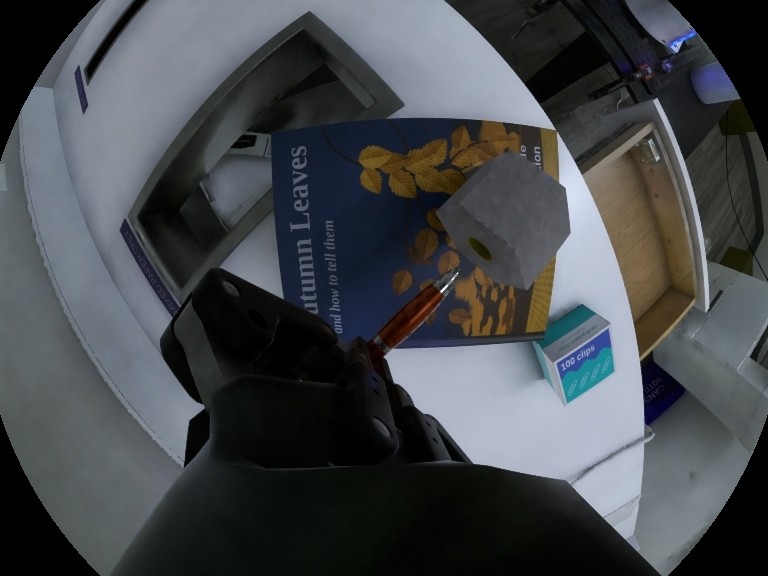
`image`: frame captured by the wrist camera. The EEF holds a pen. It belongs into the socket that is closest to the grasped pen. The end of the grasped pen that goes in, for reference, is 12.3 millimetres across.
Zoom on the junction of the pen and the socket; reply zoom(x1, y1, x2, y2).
zoom(380, 210, 520, 350)
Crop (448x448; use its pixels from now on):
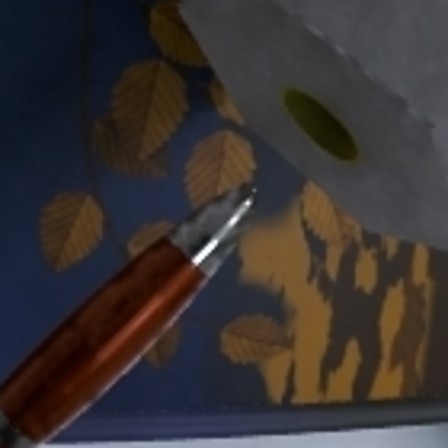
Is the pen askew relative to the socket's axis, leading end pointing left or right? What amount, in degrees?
2° right
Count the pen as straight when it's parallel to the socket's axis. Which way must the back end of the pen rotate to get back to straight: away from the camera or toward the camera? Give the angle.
Toward the camera, 8°
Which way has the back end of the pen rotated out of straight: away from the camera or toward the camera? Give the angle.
Away from the camera, 8°
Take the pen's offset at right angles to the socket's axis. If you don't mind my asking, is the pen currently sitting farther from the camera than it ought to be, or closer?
farther
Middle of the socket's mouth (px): [320, 125]
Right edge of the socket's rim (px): [355, 160]
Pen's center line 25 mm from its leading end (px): [142, 298]
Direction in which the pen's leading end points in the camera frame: [0.70, -0.70, -0.14]
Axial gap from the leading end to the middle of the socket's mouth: 14 mm
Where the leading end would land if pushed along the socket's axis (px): [309, 130]
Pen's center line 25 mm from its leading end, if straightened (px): [145, 302]
